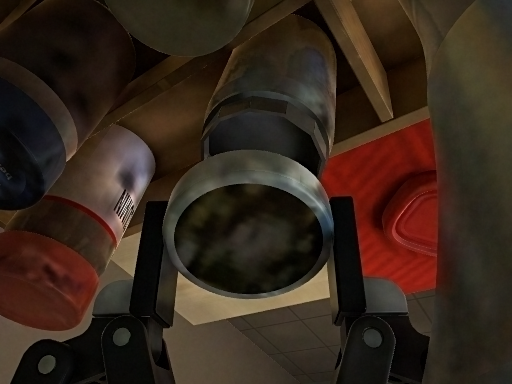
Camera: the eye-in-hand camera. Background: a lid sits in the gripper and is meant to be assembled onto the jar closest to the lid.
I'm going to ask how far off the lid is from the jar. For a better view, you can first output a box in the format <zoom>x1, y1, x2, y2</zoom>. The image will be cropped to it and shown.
<zoom>110, 50, 380, 320</zoom>
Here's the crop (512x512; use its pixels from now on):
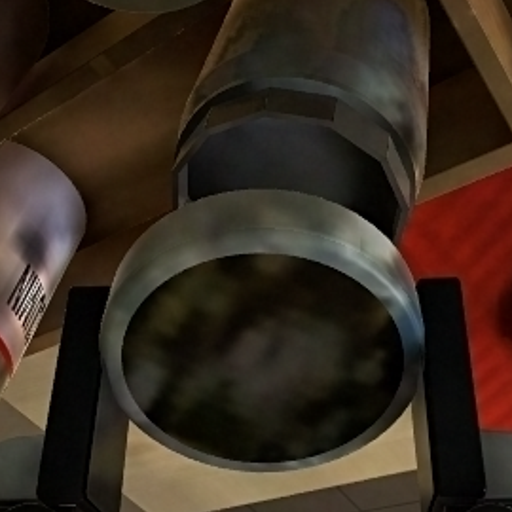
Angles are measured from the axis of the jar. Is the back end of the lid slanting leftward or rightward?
It slants rightward.
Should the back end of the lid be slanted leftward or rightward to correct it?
It should be slanted leftward.
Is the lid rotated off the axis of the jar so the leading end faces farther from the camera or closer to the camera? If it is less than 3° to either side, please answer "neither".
Farther
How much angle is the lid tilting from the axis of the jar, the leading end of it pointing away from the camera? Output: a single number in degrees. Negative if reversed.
9
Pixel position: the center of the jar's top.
(287, 214)
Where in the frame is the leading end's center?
(264, 321)
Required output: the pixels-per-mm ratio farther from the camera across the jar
3.7
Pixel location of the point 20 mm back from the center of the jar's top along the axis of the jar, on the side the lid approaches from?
(271, 283)
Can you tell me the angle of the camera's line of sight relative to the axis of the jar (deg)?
41°
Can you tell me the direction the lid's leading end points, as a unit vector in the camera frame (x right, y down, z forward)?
[0.00, -0.60, 0.80]
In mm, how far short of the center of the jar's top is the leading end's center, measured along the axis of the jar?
29 mm
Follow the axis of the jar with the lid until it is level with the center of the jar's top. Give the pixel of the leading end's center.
(288, 215)
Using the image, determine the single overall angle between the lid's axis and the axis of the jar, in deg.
11°
